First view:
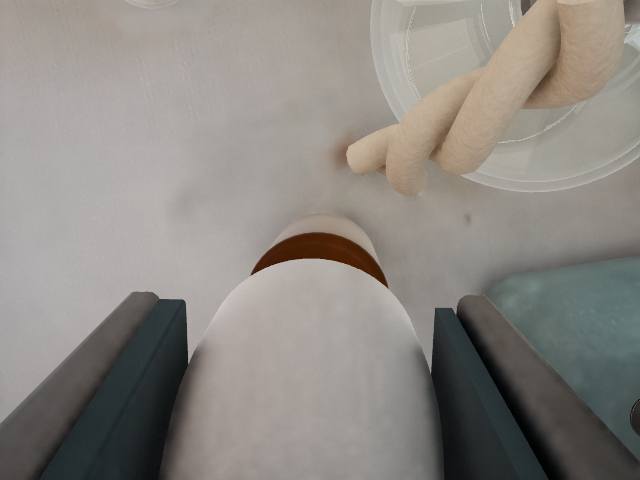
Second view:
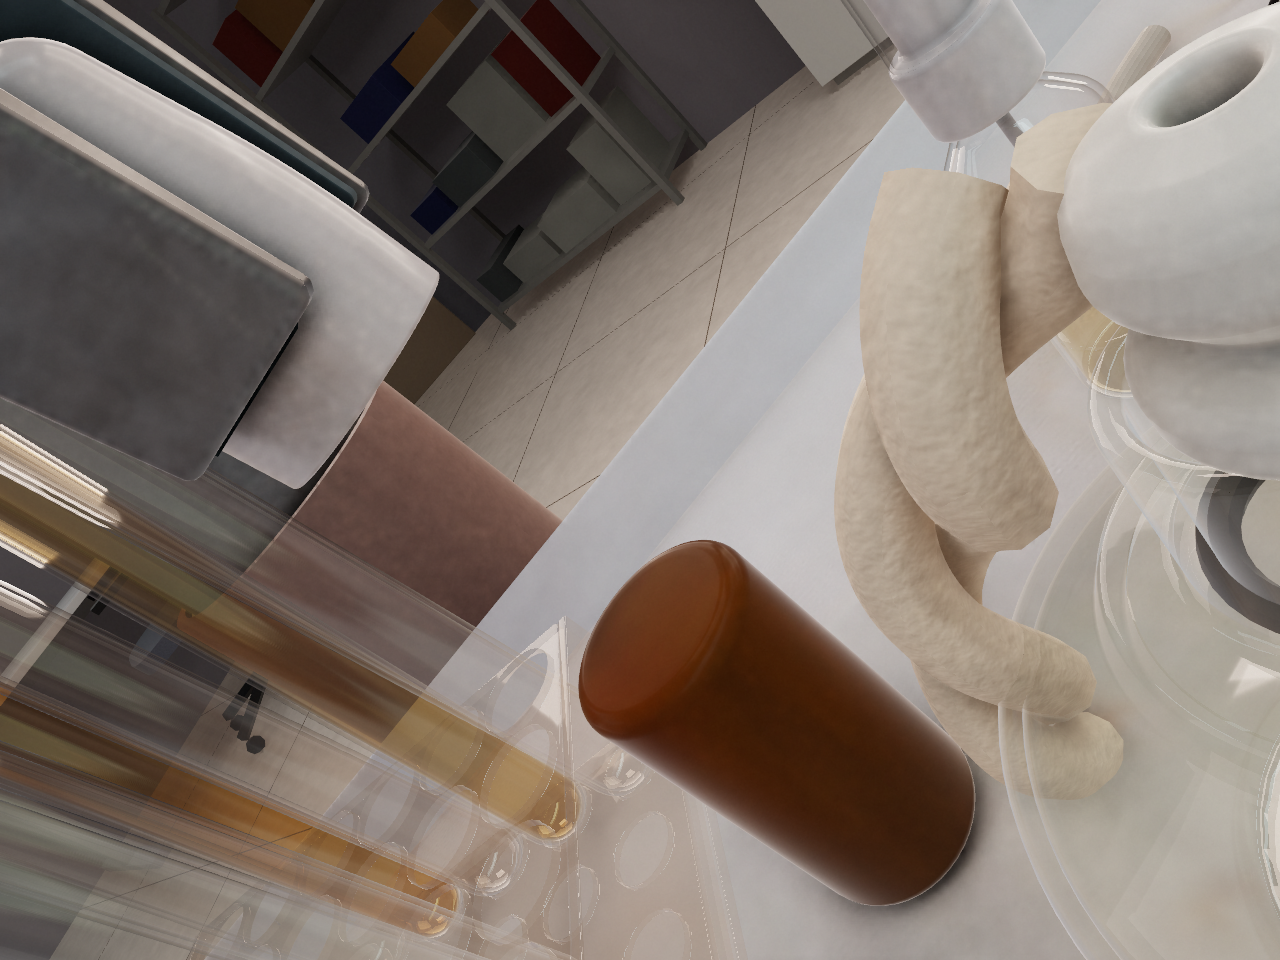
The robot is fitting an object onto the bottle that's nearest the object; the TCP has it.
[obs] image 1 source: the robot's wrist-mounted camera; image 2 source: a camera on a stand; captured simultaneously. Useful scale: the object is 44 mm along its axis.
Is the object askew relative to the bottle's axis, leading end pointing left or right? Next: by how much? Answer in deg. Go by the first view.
0°
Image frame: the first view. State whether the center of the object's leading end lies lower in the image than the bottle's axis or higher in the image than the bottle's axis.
Higher
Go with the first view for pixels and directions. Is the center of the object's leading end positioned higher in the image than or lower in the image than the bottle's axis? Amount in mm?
Higher, 3.6 mm
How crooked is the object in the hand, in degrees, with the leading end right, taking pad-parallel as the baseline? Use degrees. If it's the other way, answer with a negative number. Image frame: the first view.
2
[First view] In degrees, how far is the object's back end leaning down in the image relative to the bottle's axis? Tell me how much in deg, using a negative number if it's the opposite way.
6
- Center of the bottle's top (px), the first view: (318, 308)
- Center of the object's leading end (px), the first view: (311, 361)
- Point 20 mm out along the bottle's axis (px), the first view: (316, 331)
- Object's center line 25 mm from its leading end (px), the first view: (304, 458)
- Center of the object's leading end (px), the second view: (368, 380)
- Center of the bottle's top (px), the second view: (647, 625)
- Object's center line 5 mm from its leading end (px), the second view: (328, 355)
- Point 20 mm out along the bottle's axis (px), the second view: (541, 546)
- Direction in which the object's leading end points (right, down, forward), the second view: [0.77, 0.51, 0.38]
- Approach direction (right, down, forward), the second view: [0.69, 0.59, 0.42]
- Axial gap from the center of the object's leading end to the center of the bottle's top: 50.2 mm
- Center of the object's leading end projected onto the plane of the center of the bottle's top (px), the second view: (666, 609)
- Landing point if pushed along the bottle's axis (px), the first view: (317, 291)
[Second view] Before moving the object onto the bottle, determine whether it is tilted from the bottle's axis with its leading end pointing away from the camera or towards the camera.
Towards
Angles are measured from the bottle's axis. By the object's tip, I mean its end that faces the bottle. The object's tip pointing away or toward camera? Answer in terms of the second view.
toward
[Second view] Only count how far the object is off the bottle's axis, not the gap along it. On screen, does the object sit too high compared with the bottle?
Yes
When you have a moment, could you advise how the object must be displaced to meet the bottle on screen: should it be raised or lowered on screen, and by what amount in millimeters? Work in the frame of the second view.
Lowered, 3.3 mm
